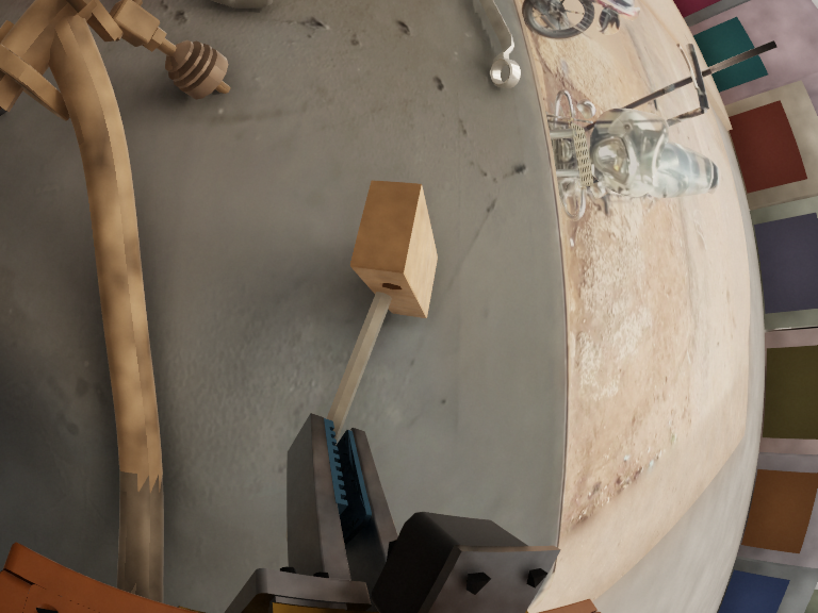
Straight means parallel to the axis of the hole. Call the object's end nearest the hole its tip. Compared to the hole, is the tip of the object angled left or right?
Right.
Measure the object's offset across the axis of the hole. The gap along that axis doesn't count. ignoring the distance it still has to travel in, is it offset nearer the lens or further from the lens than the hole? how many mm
further from the lens, 9.0 mm
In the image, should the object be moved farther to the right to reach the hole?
Yes
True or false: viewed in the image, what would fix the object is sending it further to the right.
True
